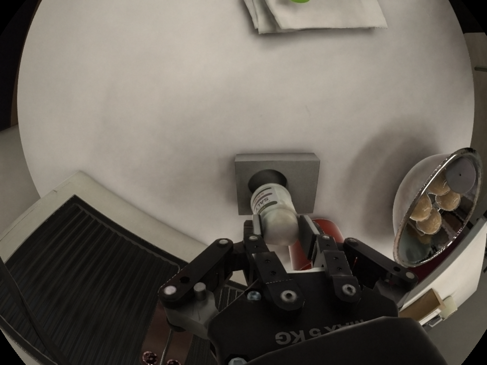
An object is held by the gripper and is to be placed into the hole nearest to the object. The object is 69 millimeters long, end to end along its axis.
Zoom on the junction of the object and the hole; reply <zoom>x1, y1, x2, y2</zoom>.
<zoom>210, 160, 340, 290</zoom>
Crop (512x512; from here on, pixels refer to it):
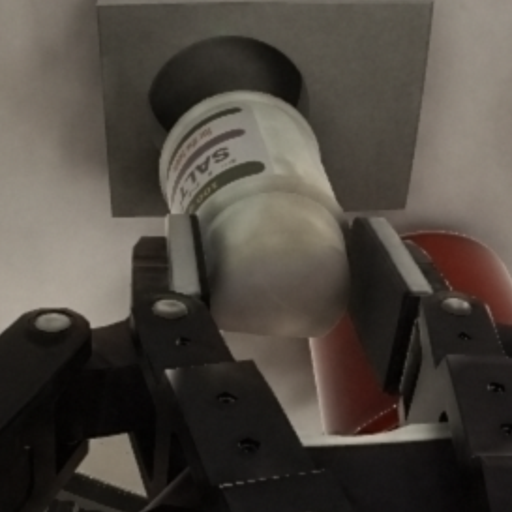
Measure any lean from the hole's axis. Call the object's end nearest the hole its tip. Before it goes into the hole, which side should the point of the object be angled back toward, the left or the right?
It should be angled back toward the right.
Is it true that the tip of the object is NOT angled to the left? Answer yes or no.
no
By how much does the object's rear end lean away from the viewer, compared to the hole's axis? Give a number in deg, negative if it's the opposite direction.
-8
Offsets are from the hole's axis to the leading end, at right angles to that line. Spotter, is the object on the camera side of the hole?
No
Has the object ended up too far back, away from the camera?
Yes
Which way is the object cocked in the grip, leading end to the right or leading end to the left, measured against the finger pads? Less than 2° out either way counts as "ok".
ok
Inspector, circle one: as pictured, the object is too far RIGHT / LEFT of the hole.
Right
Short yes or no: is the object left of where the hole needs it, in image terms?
No
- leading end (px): [239, 166]
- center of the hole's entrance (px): [228, 112]
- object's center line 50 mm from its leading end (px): [271, 258]
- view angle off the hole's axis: 29°
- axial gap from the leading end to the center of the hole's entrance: 6 mm
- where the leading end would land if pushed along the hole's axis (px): [237, 154]
